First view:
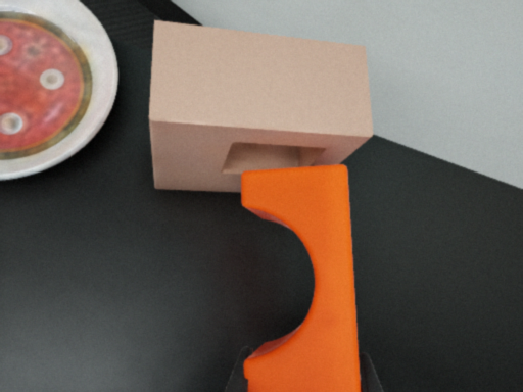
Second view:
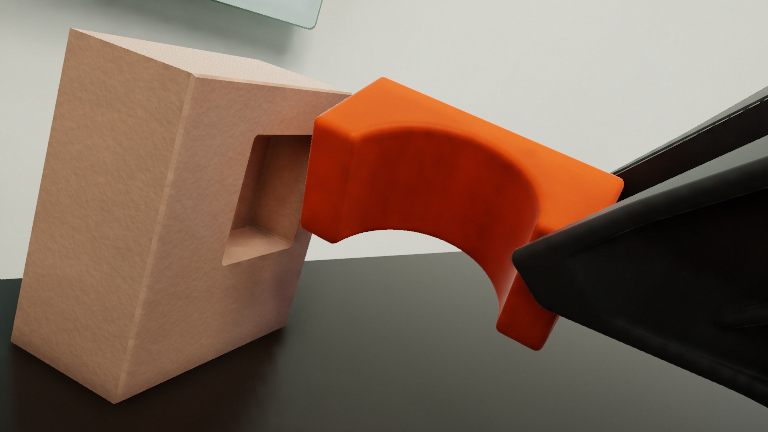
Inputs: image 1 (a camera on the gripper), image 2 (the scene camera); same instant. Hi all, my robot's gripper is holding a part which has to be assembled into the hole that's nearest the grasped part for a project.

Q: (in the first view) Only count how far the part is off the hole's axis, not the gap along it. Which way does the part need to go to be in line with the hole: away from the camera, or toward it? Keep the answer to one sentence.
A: It needs to go away from the camera.
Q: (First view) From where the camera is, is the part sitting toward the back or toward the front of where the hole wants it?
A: front
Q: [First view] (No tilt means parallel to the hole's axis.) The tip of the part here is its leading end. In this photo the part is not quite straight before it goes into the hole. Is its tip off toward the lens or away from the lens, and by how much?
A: Toward the lens, 4.6°
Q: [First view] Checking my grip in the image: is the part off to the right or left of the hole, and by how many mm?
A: Right, 9 mm
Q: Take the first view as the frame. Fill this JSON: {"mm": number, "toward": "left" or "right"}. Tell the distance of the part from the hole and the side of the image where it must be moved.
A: {"mm": 9, "toward": "left"}
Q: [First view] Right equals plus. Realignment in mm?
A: -9 mm
